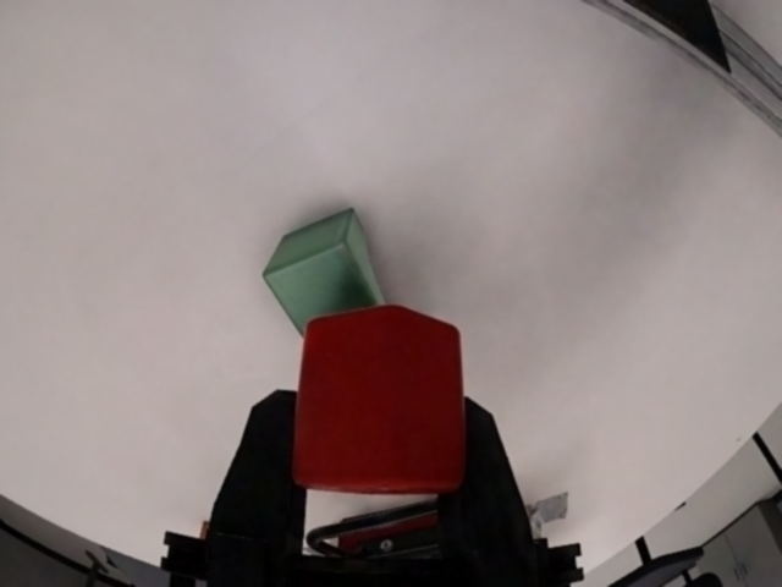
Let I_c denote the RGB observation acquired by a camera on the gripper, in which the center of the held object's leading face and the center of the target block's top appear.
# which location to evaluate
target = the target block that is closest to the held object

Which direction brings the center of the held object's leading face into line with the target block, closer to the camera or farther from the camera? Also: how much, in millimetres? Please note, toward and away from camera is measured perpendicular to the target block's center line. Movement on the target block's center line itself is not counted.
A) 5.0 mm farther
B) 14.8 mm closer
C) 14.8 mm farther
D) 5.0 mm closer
C
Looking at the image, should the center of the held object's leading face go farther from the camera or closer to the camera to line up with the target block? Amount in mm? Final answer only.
14.8 mm farther
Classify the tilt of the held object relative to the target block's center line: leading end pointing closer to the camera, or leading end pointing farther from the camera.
Closer
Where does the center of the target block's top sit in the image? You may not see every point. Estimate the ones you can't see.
(343, 331)
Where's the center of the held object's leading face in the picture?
(381, 339)
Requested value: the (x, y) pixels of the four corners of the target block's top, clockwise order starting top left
(259, 276), (343, 240), (416, 377), (343, 399)
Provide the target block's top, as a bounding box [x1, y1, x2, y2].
[259, 240, 416, 399]
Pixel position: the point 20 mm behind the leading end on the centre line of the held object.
(379, 410)
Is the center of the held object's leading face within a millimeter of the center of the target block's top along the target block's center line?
No
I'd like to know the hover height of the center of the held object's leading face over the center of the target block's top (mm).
21.0
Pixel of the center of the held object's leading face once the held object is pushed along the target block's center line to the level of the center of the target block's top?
(382, 297)
